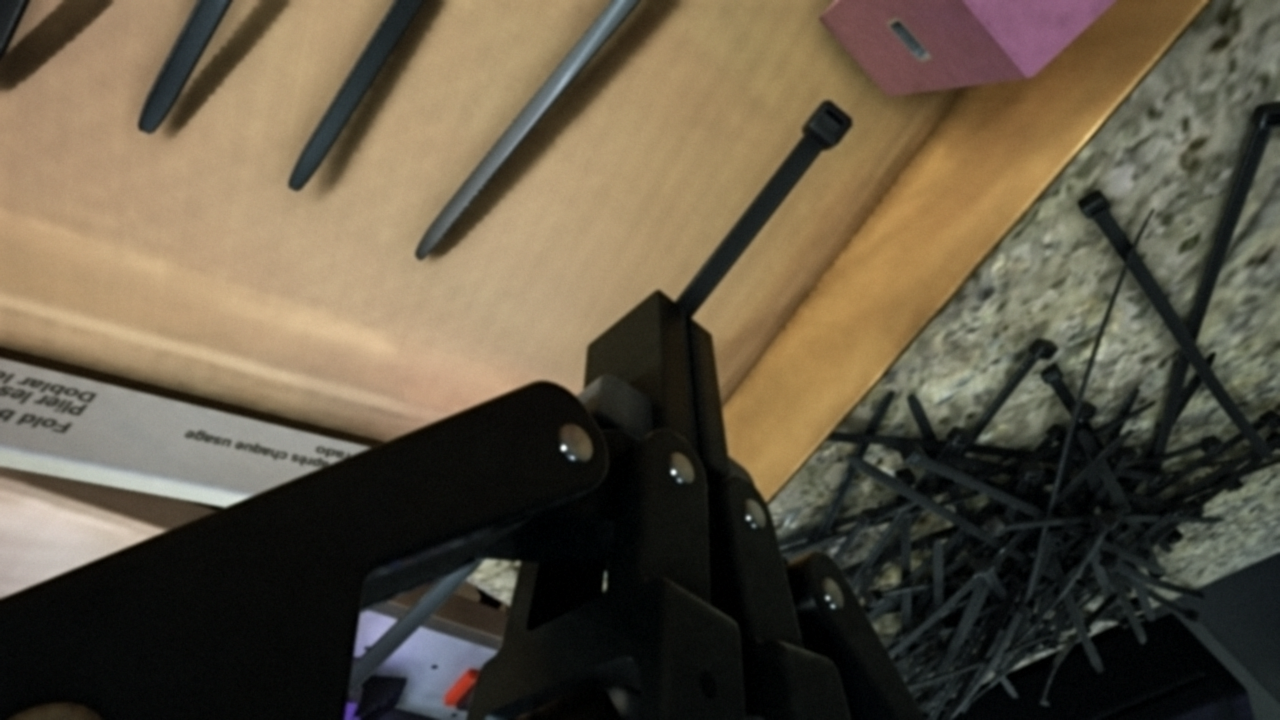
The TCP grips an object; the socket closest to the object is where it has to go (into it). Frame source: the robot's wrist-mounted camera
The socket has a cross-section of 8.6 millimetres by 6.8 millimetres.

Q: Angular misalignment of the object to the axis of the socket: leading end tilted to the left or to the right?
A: left
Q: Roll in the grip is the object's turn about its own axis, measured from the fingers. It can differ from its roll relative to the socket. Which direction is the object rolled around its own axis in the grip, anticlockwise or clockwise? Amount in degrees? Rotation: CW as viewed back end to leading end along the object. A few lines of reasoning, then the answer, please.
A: Across its leading end, its midline runs from [824, 98] to [852, 123]
Square in the fingers, that would run from [827, 97] to [849, 124]
So it's rolled about 23° anticlockwise
Answer: 23° anticlockwise
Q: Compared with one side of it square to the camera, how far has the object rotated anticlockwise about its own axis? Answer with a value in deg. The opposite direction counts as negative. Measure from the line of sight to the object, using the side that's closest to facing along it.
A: -5
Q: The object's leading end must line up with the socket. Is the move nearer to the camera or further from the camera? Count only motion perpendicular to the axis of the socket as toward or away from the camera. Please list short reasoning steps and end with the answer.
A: Leading end at [838, 111], socket at [908, 40]
Gap along the axis ≈ 16.8 mm
Pushed straight in, it lands at [910, 38]
Its miss has a component of 2.7 px nearer to the camera
Scale that way ≈ 1.67 px/mm
Offset = 2.7 / 1.67 = 1.6 mm
Answer: further
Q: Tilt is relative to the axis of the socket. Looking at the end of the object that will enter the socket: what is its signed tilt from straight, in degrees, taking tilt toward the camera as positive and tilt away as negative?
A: -11°
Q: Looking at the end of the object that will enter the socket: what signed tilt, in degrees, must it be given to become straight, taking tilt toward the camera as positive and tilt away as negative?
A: 11°
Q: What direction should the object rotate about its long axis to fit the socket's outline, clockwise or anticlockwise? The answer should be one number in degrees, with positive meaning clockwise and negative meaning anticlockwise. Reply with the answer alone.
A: +4
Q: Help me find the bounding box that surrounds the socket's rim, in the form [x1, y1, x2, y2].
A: [888, 20, 930, 59]
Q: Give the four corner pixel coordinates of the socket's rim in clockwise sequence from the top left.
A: [888, 25], [899, 20], [930, 55], [918, 59]
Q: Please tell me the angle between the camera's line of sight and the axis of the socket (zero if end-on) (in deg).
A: 75
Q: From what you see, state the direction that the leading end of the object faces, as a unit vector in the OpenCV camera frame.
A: [0.64, -0.75, -0.16]
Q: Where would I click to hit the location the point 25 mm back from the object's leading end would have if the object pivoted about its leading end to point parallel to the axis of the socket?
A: [743, 207]
